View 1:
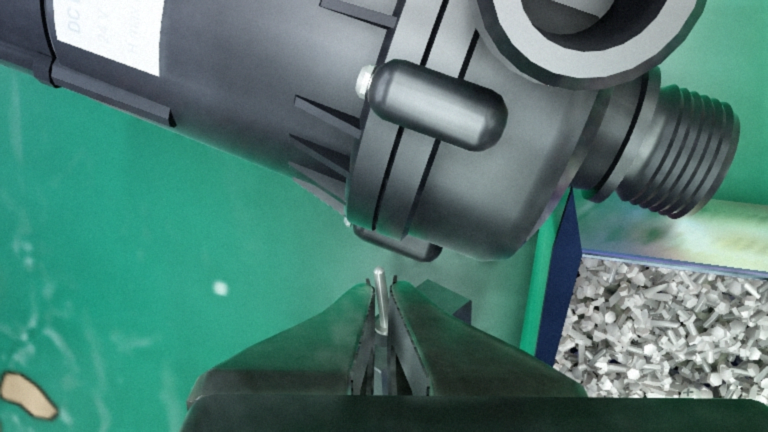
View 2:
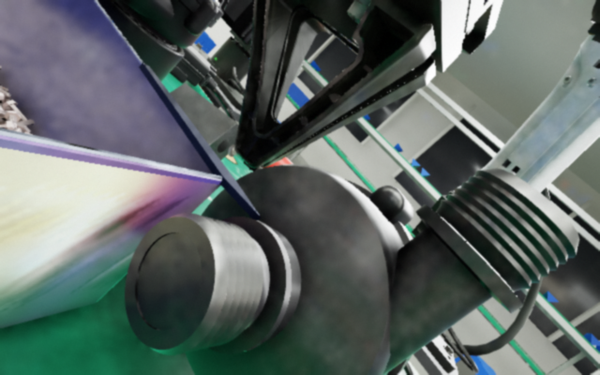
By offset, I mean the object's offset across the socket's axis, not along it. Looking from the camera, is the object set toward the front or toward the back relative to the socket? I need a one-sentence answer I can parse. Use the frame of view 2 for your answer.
It is set toward the front.

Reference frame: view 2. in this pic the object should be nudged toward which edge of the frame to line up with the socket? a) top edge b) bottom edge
b

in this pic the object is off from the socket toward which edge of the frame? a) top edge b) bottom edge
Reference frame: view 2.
a
